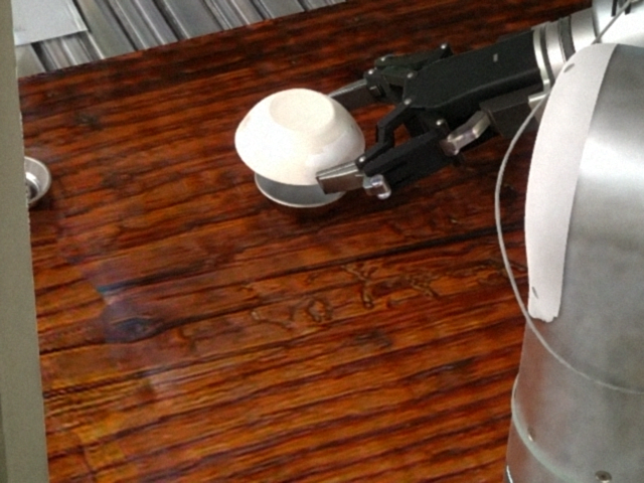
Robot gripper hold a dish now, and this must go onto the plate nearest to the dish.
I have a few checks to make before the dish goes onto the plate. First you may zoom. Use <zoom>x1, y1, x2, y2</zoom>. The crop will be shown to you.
<zoom>230, 80, 420, 270</zoom>
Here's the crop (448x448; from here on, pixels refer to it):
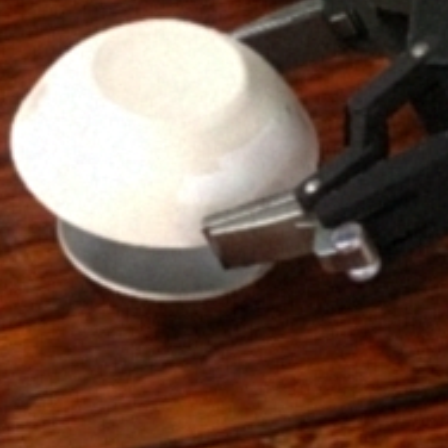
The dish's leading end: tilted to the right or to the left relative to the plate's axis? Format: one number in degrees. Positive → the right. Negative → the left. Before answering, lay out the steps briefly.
Leading end at (164, 146)
30 mm back along its center line: (166, 75)
If it were straight, that would be at (167, 73)
The difference has a component of 0.5 px to the left
At about 3.11 px/mm, that's 0.5 / 3.11 = 0.2 mm
Its top leans asin(0.2 / 30) = 0° that way
So: 0
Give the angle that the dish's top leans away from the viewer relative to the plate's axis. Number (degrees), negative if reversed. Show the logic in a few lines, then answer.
If it were straight, the dish would be seen about 52° from end-on
It's seen about 49° from end-on
Its top leans 52 - 49 = 3° toward the viewer, so its leading end points away from the viewer
So: -3
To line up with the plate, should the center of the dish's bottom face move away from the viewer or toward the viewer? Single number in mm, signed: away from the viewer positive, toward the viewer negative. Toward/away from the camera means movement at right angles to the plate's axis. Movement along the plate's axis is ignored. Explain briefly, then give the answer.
Leading end at (164, 146), plate at (172, 224)
Gap along the axis ≈ 35.9 mm
Pushed straight on, it lands at (162, 231)
Its miss has a component of 8.0 px toward the viewer
Scale that way ≈ 1.91 px/mm
Offset = 8.0 / 1.91 = 4.2 mm
So: 4.2
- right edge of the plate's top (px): (288, 227)
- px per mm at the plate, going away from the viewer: 1.9
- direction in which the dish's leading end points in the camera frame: [-0.03, 0.72, 0.69]
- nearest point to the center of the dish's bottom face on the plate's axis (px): (175, 138)
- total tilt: 3°
